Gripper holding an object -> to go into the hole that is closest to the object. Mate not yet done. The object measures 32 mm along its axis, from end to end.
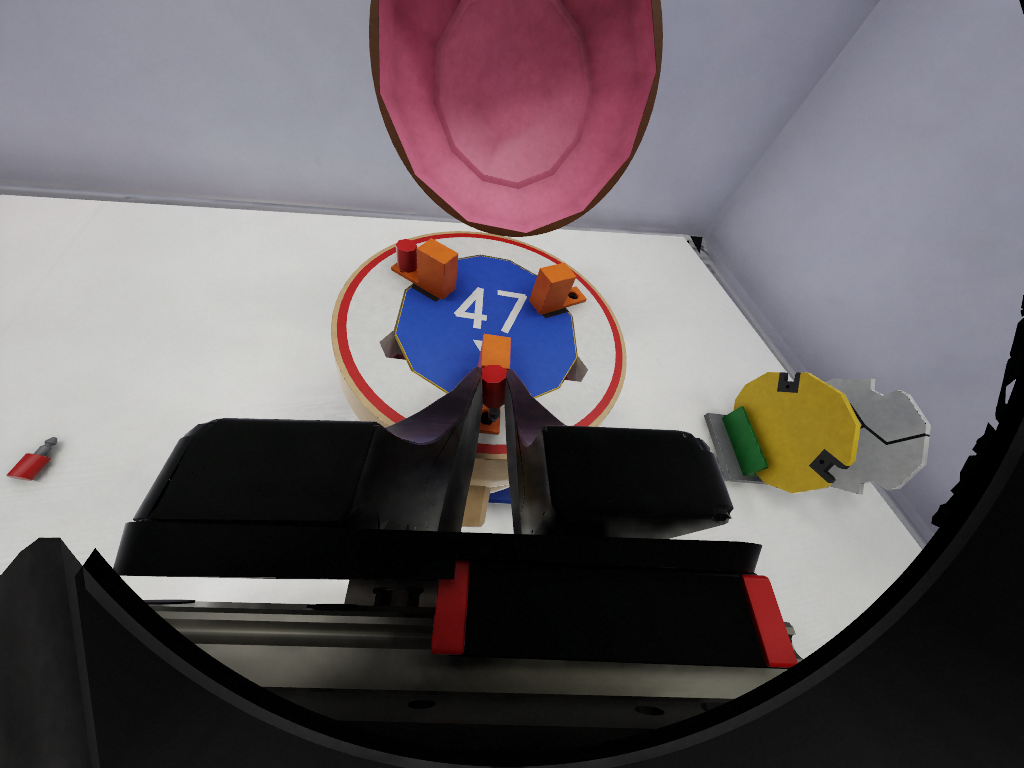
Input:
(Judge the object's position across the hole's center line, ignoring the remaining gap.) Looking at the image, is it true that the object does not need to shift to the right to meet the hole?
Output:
Yes
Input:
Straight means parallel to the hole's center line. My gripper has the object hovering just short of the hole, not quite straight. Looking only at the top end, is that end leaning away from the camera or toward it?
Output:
Away from the camera.
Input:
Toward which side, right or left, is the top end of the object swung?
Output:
left
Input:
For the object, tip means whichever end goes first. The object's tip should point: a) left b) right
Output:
a
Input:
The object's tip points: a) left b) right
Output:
b
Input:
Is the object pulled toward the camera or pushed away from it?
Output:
pulled
